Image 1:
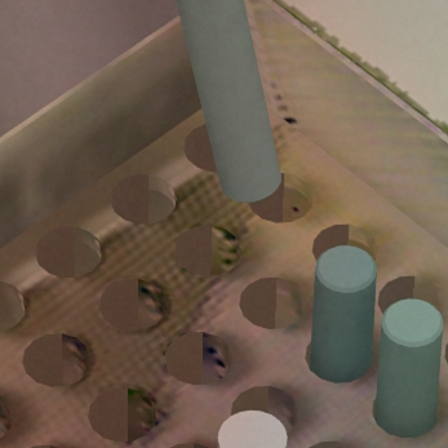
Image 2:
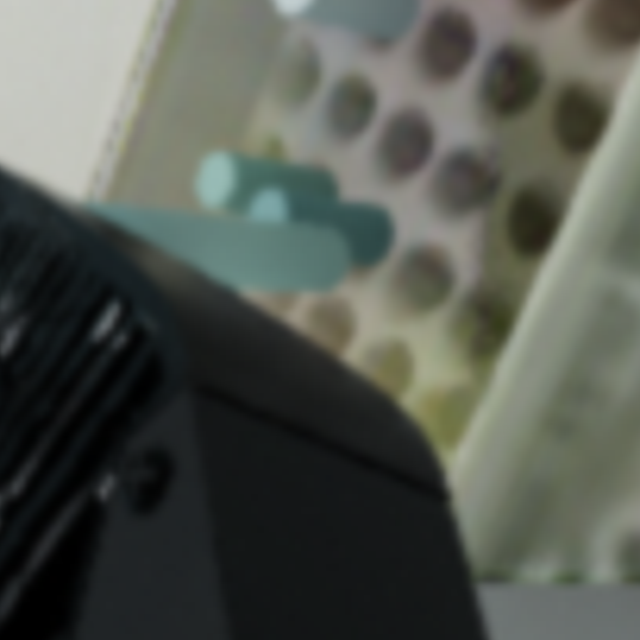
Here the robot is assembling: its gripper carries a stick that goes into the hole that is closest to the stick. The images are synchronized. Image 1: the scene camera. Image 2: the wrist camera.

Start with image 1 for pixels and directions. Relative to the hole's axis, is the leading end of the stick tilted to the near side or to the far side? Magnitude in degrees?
8° to the near side
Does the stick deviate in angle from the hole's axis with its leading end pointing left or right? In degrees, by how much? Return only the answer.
11° right
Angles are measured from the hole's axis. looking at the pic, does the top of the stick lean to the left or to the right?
left
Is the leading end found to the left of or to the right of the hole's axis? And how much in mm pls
3 mm left
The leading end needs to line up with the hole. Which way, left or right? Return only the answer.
Right
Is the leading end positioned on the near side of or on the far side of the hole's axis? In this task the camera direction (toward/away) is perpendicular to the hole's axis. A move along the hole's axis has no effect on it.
Far side
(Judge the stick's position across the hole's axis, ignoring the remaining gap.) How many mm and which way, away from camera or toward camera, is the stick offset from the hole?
2 mm away from the camera.
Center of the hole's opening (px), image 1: (272, 303)
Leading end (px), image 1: (251, 184)
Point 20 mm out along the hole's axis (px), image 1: (276, 205)
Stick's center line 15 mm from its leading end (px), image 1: (231, 96)
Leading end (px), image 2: (324, 259)
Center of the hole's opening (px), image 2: (430, 275)
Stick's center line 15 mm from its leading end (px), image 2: (251, 254)
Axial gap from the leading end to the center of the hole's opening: 22 mm
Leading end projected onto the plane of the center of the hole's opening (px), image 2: (450, 279)
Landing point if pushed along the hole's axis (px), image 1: (248, 293)
